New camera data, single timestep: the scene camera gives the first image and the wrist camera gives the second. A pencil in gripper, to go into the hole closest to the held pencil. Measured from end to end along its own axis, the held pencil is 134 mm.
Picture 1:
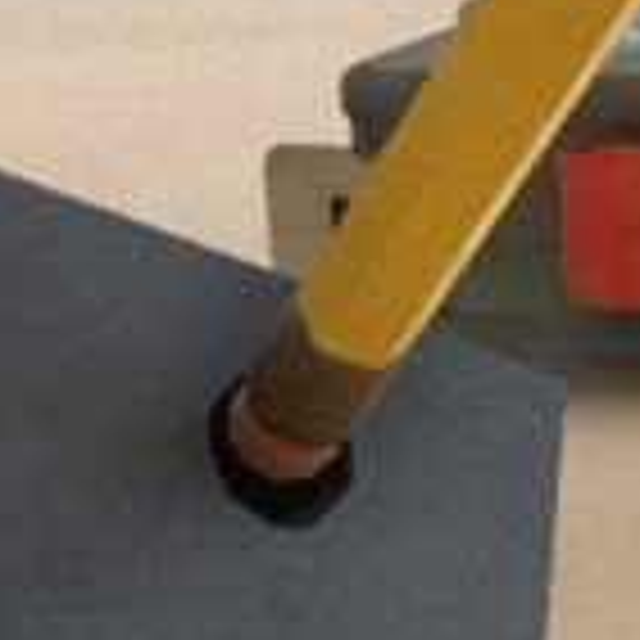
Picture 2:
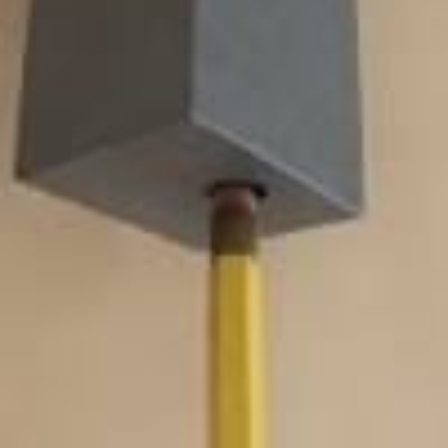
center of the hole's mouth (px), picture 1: [282, 446]
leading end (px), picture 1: [279, 434]
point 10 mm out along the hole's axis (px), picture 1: [369, 402]
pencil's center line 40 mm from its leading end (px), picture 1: [523, 56]
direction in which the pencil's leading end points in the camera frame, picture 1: [-0.39, 0.59, 0.71]
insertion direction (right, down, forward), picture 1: [-0.60, 0.35, 0.72]
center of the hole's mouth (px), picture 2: [235, 192]
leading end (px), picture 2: [233, 197]
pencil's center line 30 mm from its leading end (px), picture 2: [234, 358]
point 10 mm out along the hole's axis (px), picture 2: [235, 250]
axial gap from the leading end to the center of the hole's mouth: 1.1 mm
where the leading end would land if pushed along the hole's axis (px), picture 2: [233, 190]
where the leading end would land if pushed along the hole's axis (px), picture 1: [269, 439]
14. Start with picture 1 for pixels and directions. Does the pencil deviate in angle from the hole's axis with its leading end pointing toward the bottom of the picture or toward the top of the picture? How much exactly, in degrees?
down, 17°
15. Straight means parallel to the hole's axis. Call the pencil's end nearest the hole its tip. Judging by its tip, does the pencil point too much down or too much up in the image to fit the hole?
down
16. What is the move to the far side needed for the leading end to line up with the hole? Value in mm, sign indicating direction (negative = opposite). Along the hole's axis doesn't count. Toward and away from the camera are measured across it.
0.6
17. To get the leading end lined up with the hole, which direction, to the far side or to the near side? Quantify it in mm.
far side, 0.6 mm
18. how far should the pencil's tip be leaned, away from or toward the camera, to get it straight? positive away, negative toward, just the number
-4°
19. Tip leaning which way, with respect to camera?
Away from the camera.
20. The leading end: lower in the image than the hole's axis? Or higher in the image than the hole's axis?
higher
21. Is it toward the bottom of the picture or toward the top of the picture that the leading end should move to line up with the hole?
down
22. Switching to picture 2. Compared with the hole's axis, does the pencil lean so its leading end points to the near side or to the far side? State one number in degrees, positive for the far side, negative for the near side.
18
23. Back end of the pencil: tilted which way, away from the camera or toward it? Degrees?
Toward the camera, 18°
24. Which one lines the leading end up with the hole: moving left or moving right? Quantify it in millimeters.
right, 0.4 mm
